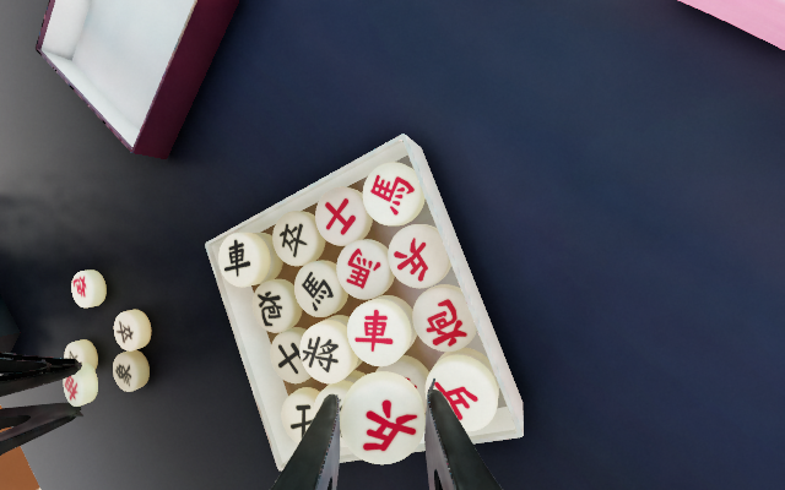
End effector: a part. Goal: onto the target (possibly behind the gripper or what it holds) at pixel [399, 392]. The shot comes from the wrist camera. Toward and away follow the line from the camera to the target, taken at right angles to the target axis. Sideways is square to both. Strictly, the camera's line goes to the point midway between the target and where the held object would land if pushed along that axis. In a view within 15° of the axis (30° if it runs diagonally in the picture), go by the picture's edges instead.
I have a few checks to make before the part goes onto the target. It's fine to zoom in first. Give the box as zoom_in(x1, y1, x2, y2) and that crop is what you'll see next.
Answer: zoom_in(320, 270, 540, 490)
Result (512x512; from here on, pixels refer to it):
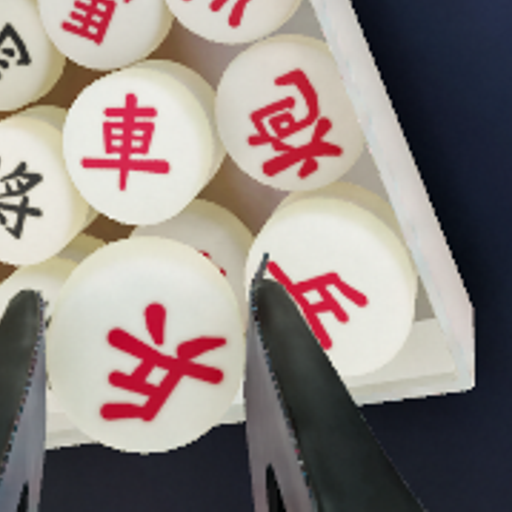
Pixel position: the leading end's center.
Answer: (146, 323)
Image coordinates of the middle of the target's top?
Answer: (184, 284)
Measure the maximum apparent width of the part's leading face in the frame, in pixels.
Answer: 186 px
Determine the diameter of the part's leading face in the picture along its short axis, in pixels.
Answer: 179 px
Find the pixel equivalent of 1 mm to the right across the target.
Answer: 5.7
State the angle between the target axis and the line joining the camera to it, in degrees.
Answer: 34 degrees
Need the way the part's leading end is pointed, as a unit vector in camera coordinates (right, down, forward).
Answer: [-0.02, -0.04, 1.00]
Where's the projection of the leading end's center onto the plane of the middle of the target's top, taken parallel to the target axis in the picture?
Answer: (210, 236)
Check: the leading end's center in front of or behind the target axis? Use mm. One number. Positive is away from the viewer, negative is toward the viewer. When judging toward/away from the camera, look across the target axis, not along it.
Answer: -11
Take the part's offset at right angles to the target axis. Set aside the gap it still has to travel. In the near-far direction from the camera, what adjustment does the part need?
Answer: Move it farther from the camera.
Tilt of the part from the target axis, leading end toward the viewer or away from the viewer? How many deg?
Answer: away, 14 degrees
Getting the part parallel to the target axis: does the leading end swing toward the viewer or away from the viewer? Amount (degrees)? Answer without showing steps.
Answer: toward, 14 degrees
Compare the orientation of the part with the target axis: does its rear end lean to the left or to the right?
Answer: right
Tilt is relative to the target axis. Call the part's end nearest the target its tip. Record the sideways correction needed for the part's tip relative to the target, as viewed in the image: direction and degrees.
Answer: Right, 18°
